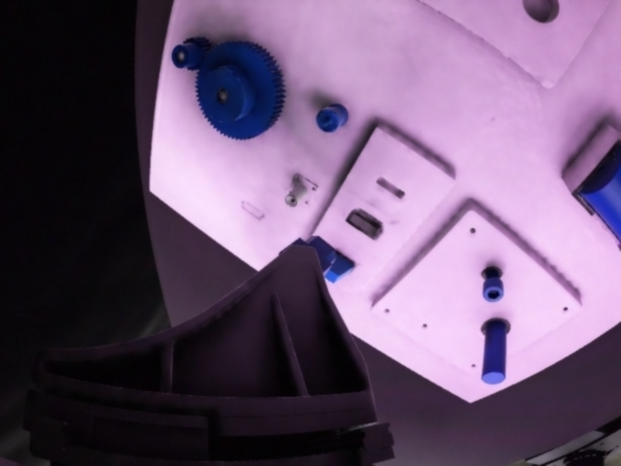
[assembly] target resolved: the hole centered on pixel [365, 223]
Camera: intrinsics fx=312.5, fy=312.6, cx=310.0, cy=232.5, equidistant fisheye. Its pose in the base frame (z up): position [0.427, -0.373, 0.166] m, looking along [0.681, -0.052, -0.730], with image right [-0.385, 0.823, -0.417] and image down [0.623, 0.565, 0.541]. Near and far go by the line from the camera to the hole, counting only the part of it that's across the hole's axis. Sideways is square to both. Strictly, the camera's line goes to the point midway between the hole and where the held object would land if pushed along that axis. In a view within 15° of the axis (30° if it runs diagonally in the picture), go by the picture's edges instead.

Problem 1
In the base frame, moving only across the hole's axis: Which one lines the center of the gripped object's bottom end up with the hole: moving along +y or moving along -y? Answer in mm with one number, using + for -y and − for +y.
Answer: -12.8
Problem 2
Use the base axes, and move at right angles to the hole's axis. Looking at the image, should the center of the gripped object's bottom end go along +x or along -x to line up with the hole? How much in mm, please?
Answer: -x, 4.5 mm
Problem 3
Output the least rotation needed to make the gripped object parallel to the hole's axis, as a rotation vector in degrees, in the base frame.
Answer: [-11, 0, 0]
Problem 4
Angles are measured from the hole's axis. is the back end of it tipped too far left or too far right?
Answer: left
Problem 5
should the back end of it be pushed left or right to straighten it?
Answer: right
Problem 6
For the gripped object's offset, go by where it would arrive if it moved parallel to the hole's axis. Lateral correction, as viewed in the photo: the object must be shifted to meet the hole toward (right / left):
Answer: Right
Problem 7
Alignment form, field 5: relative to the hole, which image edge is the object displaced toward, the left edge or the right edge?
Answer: Left edge
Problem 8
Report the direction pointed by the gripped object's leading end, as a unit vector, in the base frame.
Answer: [0.00, 0.19, -0.98]
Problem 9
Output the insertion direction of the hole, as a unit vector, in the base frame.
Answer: [0.00, 0.00, -1.00]
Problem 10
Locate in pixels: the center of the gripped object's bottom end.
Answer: (323, 247)
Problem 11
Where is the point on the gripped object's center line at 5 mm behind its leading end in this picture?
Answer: (318, 252)
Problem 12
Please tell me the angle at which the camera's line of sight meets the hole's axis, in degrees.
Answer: 36°
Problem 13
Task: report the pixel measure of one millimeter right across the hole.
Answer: 1.7
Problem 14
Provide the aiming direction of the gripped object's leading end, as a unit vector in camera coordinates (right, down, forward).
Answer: [0.56, -0.42, 0.71]
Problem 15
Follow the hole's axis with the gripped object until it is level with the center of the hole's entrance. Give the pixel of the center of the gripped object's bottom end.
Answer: (344, 216)
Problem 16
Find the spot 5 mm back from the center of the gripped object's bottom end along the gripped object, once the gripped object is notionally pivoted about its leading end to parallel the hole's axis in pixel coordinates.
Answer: (319, 253)
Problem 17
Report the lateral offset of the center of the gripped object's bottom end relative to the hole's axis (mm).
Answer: 13.6 mm
